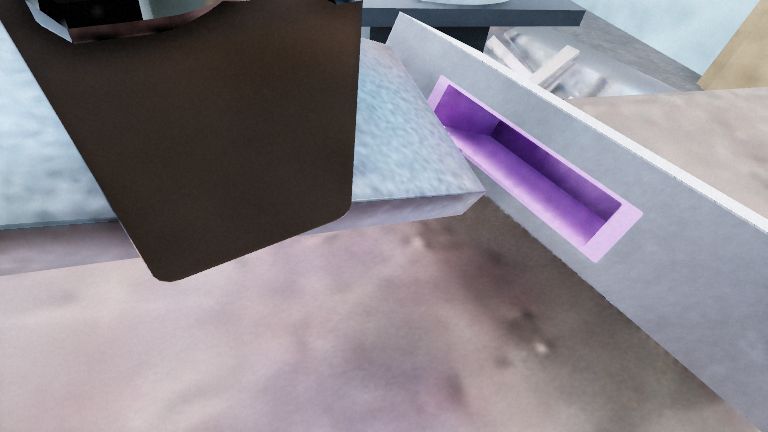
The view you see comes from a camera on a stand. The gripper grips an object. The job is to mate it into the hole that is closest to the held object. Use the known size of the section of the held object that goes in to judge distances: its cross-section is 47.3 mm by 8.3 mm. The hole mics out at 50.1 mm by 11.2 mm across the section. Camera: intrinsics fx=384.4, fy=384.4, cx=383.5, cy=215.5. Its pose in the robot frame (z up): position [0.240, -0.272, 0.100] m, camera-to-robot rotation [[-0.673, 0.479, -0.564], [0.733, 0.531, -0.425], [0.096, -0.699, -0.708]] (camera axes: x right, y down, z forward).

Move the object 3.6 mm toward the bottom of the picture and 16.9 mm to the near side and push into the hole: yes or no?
No. Tilt the object's back end 4° toward the top of the picture and 2° to the near side, pivoting on its leading end. Roll it 15° counterclockwise, as seen from its back end. Then make that move, and push it straight in.

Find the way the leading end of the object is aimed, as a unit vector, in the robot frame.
[-0.91, 0.23, -0.34]

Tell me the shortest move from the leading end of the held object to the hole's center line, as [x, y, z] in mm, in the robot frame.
[2.7, 16.9, 2.7]

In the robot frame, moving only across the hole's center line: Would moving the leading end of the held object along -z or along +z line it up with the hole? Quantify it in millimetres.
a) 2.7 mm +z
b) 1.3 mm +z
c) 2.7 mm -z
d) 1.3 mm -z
a
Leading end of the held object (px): [425, 123]
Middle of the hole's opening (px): [507, 155]
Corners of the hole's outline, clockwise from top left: [448, 83], [622, 204], [582, 248], [427, 122]
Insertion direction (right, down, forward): [0.71, -0.03, 0.70]
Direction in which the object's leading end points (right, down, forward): [0.75, -0.08, 0.66]
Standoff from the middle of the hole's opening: 10.7 mm
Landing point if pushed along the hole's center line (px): [451, 129]
